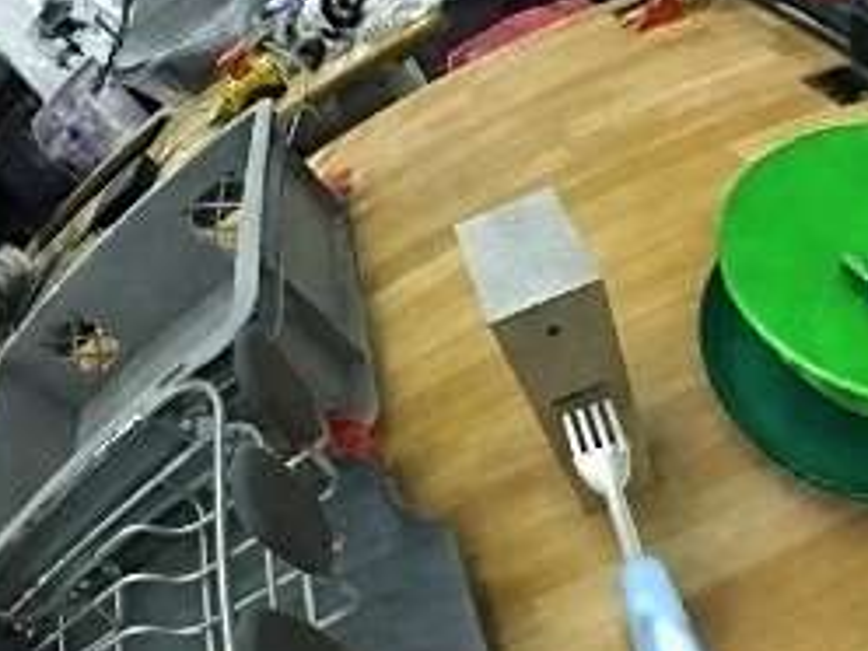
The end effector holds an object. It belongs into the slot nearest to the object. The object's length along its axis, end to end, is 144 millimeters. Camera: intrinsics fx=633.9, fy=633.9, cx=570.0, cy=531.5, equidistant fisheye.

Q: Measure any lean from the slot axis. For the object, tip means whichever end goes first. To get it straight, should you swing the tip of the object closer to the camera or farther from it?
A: farther
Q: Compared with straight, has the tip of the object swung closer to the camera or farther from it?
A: closer
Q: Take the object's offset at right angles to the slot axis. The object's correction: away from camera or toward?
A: Toward the camera.
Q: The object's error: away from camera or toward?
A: Away from the camera.
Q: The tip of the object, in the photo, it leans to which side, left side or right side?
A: right
